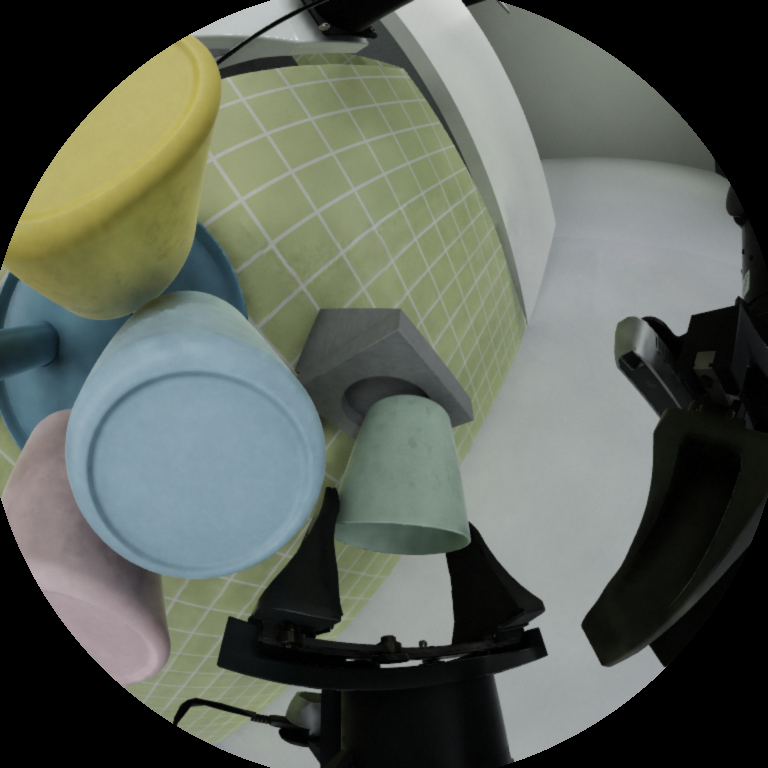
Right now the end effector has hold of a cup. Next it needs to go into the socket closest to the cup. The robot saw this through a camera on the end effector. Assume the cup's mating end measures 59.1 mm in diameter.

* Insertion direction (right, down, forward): [0.10, -0.72, 0.69]
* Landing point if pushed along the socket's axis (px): [407, 415]
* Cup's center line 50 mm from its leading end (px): [402, 488]
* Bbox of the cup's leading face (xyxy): [367, 392, 447, 441]
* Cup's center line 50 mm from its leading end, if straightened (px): [403, 488]
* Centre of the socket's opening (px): [386, 409]

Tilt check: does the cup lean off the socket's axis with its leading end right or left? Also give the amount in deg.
0 degrees
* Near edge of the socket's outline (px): [387, 376]
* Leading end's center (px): [407, 420]
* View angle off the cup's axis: 52 degrees
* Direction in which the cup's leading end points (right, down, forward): [0.11, -0.71, 0.70]

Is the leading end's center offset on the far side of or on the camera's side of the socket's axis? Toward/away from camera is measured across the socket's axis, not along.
Far side

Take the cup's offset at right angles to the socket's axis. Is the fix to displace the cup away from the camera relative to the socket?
No
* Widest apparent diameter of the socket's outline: 91 px
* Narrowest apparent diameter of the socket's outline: 58 px
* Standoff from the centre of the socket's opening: 3.6 mm

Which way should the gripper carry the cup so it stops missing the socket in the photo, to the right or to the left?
It should carry it to the left.
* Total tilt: 1 degree
